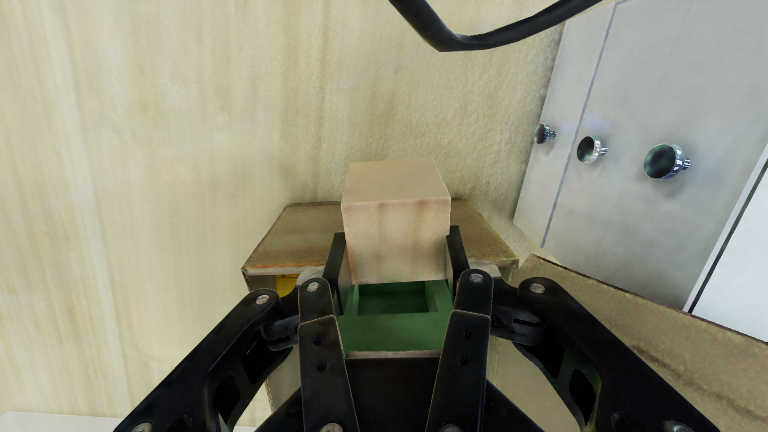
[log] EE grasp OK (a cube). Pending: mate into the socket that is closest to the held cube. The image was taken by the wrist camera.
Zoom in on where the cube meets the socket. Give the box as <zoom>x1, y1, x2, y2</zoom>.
<zoom>260, 120, 570, 430</zoom>
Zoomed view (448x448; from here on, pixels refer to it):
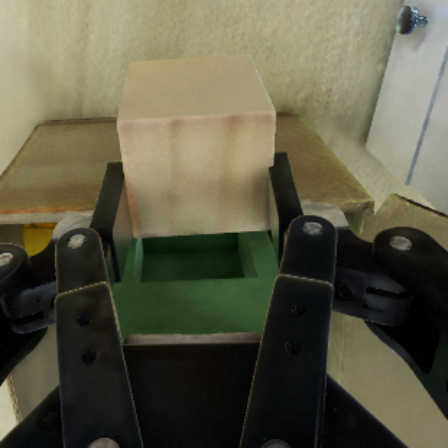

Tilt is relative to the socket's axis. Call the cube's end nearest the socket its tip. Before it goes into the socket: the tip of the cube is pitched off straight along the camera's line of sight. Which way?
Away from the lens

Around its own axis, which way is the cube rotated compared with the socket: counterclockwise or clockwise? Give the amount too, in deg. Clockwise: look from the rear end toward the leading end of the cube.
0 deg

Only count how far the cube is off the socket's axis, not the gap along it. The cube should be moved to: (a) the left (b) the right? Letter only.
a

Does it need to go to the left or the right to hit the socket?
left

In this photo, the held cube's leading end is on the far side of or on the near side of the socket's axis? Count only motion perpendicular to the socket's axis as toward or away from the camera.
near side

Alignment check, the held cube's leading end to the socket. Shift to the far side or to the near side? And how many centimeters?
far side, 1.17 cm

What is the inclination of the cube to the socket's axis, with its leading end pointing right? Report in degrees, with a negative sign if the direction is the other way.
1

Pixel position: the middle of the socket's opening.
[191, 241]

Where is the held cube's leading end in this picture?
[197, 191]

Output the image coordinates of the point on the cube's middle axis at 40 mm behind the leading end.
[193, 98]

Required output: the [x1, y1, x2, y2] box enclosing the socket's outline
[131, 209, 257, 282]

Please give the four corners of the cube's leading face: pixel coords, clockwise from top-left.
[141, 160], [248, 153], [271, 231], [133, 239]

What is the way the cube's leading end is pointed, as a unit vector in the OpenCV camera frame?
[0.06, 0.87, 0.49]

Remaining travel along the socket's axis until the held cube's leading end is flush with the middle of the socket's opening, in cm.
3.07 cm

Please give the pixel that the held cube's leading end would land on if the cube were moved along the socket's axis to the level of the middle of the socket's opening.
[199, 257]

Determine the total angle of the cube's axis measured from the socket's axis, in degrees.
9 deg
